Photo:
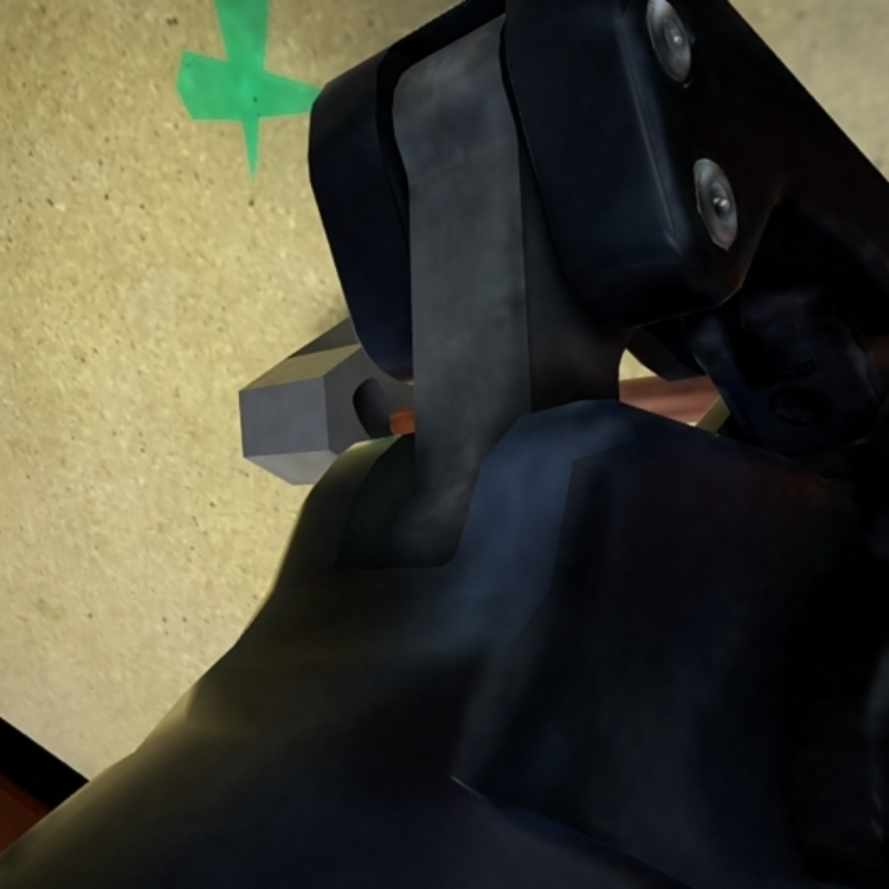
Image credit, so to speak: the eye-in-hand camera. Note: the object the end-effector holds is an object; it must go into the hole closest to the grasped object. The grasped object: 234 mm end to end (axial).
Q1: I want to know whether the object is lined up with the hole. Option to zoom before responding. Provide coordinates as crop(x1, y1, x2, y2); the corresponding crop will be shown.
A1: crop(280, 310, 490, 520)
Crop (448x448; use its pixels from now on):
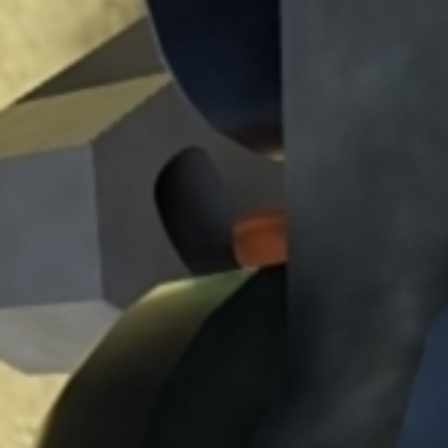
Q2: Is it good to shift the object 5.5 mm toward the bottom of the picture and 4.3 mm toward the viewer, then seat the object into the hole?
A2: Not yet. That move goes the wrong way. Tilt the object's back end 6 degrees away from the viewer, pivoting on its leading end. Shift the object 5.5 mm toward the top of the picture and 4.3 mm toward the viewer. Then push it straight in.
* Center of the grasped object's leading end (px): (245, 257)
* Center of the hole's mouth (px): (200, 218)
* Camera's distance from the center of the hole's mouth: 24.9 cm
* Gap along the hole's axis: 2.6 mm
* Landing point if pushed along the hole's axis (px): (231, 258)
